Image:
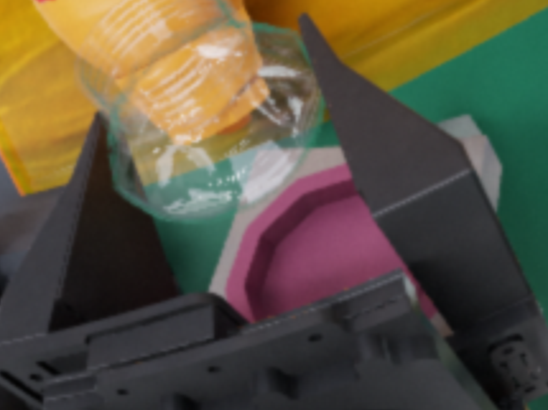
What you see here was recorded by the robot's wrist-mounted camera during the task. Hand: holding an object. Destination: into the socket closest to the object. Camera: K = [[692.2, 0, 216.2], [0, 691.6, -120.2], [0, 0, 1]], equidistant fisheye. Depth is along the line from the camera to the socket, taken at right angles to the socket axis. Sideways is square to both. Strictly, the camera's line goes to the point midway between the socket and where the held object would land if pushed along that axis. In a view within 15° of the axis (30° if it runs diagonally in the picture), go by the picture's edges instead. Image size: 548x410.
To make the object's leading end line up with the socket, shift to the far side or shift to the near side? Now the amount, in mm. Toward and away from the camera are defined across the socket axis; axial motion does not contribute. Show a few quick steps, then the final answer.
Leading end at [225, 132], socket at [334, 264]
Gap along the axis ≈ 65.1 mm
Pushed straight in, it lands at [323, 230]
Its miss has a component of 32.1 px to the far side
Scale that way ≈ 2.36 px/mm
Offset = 32.1 / 2.36 = 13.6 mm
Final answer: 13.6 mm to the near side

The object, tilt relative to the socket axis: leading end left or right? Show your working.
Leading end at [225, 132]
30 mm back along its center line: [170, 64]
If it were straight, that would be at [164, 68]
The difference has a component of 7.0 px right
At about 3.89 px/mm, that's 7.0 / 3.89 = 1.8 mm
Its rear end leans asin(1.8 / 30) = 3° that way, so its leading end points left
Final answer: left
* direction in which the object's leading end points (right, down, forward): [0.47, 0.78, 0.41]
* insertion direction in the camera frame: [0.52, 0.74, 0.42]
